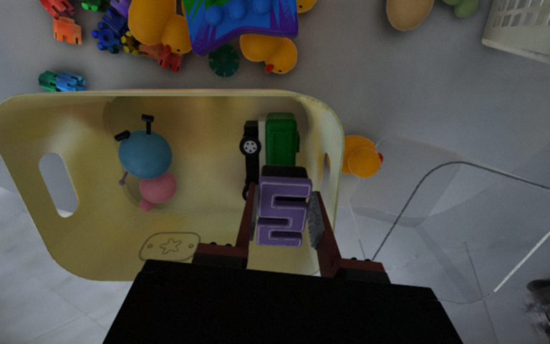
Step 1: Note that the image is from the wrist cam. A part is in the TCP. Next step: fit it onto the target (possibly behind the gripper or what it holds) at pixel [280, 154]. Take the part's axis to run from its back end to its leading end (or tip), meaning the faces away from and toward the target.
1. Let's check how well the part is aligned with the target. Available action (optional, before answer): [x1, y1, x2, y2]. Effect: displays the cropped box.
[240, 100, 380, 240]
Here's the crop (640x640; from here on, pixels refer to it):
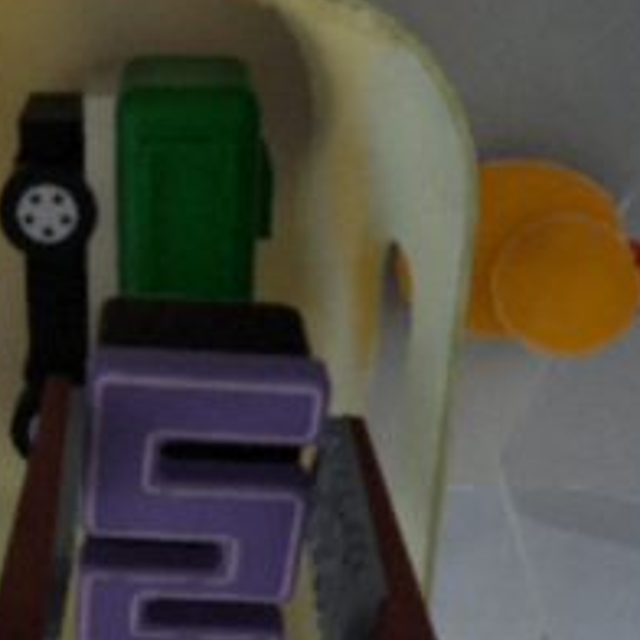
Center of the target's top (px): (186, 247)
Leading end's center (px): (186, 434)
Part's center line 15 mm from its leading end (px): (189, 482)
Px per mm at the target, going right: 4.8
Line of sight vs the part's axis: 37°
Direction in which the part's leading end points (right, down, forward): [-0.02, -0.52, 0.85]
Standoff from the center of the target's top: 2.63 cm
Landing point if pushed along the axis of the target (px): (184, 373)
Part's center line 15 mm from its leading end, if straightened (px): (188, 475)
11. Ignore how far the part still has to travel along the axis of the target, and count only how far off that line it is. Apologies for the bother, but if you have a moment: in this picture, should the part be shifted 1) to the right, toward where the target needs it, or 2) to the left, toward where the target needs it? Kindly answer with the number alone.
1
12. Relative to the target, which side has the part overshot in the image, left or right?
Left
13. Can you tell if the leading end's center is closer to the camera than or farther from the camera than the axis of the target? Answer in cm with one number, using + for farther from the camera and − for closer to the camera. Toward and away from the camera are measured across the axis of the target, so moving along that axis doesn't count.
+2.91
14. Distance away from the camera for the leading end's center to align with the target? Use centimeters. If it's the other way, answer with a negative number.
-2.91
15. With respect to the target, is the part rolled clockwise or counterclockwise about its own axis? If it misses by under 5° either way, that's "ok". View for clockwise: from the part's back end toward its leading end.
ok
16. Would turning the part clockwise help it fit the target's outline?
No.
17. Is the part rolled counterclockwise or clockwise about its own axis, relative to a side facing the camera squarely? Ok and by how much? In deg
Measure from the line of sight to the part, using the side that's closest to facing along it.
8° clockwise
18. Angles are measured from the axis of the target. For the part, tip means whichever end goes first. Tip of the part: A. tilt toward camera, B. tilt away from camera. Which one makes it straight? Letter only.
B
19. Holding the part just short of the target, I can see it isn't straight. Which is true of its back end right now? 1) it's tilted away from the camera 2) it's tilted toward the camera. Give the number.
1
